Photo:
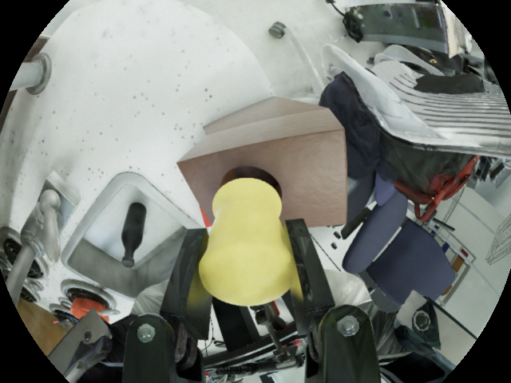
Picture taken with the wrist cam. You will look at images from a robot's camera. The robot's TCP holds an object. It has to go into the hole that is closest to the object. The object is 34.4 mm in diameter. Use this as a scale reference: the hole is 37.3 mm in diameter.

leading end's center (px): x=247, y=208
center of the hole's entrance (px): x=250, y=193
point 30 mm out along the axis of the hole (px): x=236, y=232
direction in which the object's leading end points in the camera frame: [-0.04, -0.49, 0.87]
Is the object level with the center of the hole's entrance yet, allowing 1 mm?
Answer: no
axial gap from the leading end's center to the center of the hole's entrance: 17.6 mm
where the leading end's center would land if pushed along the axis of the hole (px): x=254, y=187
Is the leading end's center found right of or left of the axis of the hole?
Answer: right
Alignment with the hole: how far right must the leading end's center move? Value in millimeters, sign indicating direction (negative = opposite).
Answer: -1.0
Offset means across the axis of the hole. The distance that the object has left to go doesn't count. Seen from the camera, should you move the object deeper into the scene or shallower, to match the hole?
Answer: Deeper
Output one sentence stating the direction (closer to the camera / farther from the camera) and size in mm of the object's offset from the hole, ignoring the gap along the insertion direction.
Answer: The object is 5.1 mm closer to the camera.
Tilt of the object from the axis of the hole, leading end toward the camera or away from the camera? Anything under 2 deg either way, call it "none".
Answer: away
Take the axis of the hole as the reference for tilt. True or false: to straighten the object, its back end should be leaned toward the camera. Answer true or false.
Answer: false
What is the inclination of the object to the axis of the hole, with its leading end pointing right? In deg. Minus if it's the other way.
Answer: -11
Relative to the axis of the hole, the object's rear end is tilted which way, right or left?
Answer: right
